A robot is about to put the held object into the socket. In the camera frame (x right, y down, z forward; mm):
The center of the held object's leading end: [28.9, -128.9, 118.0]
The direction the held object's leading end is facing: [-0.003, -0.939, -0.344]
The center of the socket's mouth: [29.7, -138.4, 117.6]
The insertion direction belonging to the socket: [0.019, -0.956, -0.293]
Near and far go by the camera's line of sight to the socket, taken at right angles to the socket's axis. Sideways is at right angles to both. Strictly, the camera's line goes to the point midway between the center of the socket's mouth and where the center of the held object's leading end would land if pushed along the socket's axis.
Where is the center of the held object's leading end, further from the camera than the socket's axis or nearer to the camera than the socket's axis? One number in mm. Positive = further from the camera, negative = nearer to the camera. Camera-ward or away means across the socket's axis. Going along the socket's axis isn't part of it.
-2.4
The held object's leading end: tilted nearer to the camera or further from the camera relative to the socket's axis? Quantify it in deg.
3° nearer
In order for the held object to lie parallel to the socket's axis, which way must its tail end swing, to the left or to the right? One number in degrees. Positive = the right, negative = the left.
-1
